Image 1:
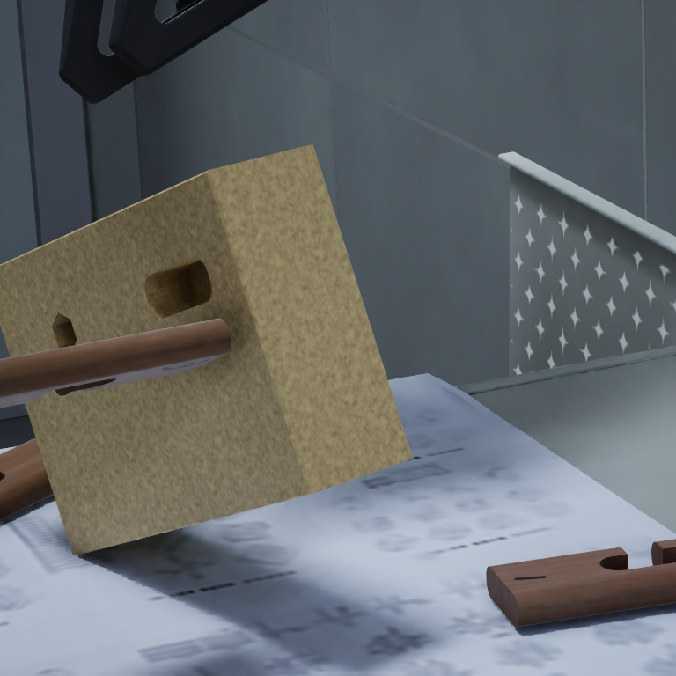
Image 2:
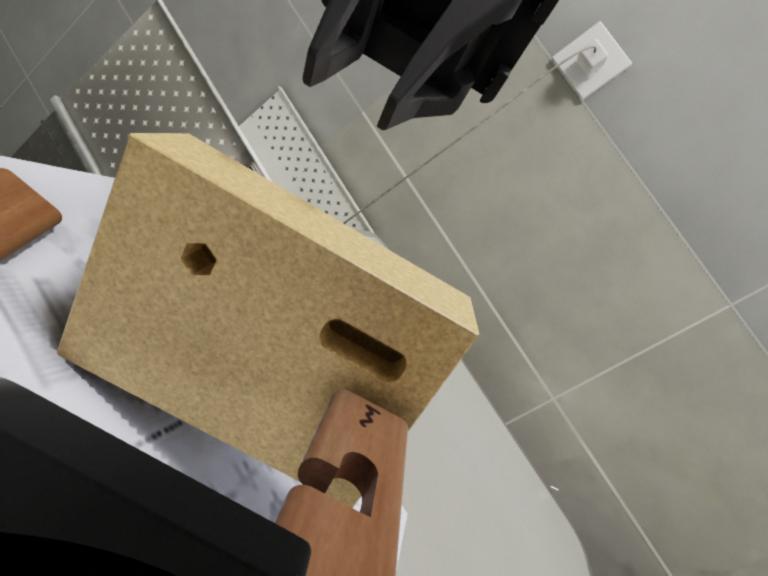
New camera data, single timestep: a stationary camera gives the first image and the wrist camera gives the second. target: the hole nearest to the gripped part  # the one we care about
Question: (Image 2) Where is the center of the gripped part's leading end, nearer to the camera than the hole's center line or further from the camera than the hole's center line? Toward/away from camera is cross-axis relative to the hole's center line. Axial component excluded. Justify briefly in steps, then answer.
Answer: Image 2: leading end at (368, 415), hole at (362, 351)
Image 1: leading end at (203, 345), hole at (177, 288)
Let g be the gap along the axis, d the offset away from image 2's camera, and s the offset to the right in image 2
s ≈ 7.6 mm
In image 2 it looks 20.3 mm out along the axis: 0.47 g + 0.88 d - 0.05 s = 20.3
In image 1 it looks -2.6 mm out along the axis: 0.83 g - 0.19 d - 0.53 s = -2.6
Solving: g = 6.3 mm, d = 20.1 mm
Final answer: Further
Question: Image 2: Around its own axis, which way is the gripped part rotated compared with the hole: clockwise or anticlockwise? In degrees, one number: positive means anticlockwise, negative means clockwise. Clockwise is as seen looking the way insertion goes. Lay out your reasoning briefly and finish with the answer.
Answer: Across its leading end, its midline runs from (331, 396) to (405, 435)
Matched to the hole, that would run from (332, 394) to (404, 436)
So it's rolled about 3° anticlockwise
Final answer: 3
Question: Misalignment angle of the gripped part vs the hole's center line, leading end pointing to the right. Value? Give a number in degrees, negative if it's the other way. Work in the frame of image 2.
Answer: 1
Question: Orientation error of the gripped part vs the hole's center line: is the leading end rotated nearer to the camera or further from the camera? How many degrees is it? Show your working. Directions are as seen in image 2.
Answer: If it were straight, the gripped part would be seen about 36° from end-on
It's seen about 30° from end-on
Its rear end leans 36 - 30 = 6° nearer to the camera, so its leading end points further from the camera
Final answer: 6° further
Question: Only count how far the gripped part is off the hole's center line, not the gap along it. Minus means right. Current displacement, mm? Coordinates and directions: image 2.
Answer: -7.6 mm
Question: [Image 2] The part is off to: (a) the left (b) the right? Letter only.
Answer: b
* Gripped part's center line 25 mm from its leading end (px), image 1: (123, 360)
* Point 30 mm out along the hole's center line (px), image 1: (87, 313)
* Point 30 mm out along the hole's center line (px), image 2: (347, 400)
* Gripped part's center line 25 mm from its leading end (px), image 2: (357, 459)
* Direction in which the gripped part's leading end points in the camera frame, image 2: [0.10, -0.23, 0.97]
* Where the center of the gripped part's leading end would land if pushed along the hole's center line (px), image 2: (371, 405)
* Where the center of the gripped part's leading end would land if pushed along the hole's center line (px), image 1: (222, 339)
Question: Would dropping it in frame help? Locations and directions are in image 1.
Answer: No
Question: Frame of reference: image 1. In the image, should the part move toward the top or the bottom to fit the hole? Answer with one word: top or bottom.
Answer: top
